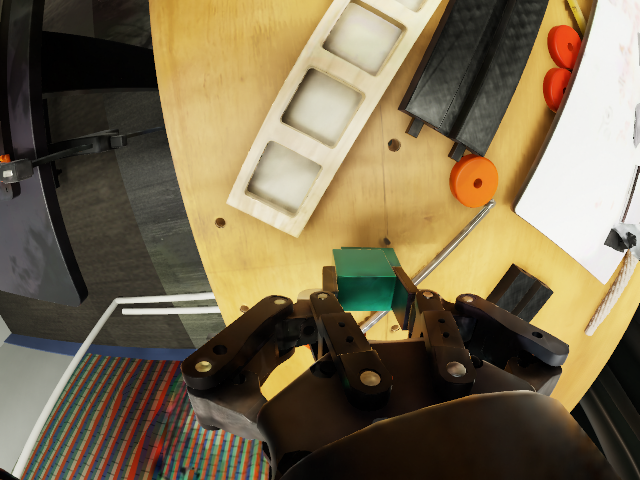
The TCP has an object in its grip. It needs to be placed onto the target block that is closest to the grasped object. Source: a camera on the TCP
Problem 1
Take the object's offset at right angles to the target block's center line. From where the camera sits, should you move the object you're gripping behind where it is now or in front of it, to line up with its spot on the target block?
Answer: Behind
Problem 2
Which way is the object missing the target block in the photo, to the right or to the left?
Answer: It's missing it to the left.
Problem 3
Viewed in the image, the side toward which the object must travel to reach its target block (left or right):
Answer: Right
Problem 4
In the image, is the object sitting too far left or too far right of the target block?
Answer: Left
